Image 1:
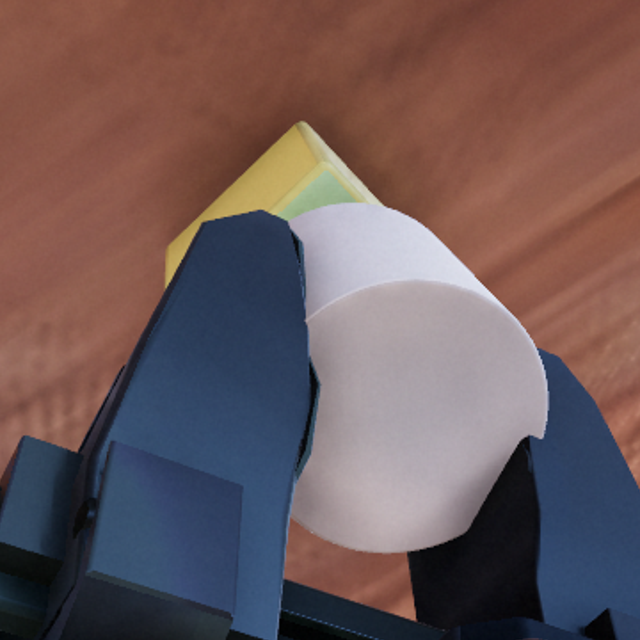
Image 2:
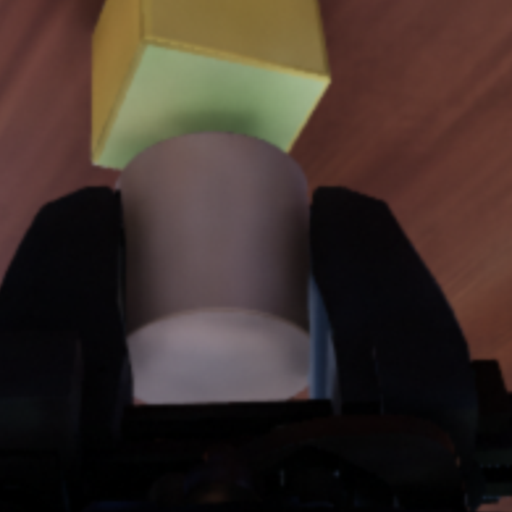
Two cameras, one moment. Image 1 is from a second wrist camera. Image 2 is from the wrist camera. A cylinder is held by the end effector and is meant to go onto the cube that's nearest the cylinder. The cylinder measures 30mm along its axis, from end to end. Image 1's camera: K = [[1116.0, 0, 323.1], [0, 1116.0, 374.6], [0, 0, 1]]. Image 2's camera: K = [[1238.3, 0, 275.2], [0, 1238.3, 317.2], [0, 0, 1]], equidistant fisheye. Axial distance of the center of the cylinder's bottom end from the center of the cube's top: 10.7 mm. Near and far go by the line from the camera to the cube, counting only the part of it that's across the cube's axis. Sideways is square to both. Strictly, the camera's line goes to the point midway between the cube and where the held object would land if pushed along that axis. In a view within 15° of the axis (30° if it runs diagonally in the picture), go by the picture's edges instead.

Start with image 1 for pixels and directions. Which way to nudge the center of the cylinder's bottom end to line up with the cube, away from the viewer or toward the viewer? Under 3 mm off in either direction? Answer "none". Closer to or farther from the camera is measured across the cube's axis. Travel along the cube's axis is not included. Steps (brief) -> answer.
Image 1: leading end at [347, 320], cube at [321, 316]
Image 2: leading end at [211, 192], cube at [208, 123]
Let g be the gap along the axis, d the offset away from image 1's camera, and s the offset to the right in image 1
s ≈ 2.9 mm
In image 1 it looks 1.5 mm out along the axis: 0.35 g + 0.94 d - 0.03 s = 1.5
In image 2 it looks 10.4 mm out along the axis: 0.74 g - 0.47 d + 0.48 s = 10.4
Solving: g = 10.7 mm, d = -2.3 mm
So: none
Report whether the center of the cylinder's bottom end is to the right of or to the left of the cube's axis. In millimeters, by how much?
Right, 2.9 mm
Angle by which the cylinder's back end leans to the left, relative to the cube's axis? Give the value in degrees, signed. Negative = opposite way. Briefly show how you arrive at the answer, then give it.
Leading end at [347, 320]
30 mm back along its center line: [404, 423]
If it were straight, that would be at [392, 424]
The difference has a component of 12.0 px to the right
At about 10.46 px/mm, that's 12.0 / 10.46 = 1.1 mm
Its back end leans asin(1.1 / 30) = 2° that way, so its leading end points to the left
So: -2
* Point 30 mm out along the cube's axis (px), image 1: [355, 410]
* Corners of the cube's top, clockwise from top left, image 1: [157, 315], [326, 155], [478, 318], [316, 461]
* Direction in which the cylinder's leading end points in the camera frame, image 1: [-0.16, -0.37, 0.91]
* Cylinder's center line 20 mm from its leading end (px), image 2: [214, 304]
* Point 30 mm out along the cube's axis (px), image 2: [219, 283]
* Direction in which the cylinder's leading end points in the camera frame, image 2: [-0.05, -0.85, 0.53]
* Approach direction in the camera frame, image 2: [-0.09, -0.83, 0.55]
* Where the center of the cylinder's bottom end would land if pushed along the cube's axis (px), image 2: [207, 139]
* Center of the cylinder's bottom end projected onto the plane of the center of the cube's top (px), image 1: [335, 292]
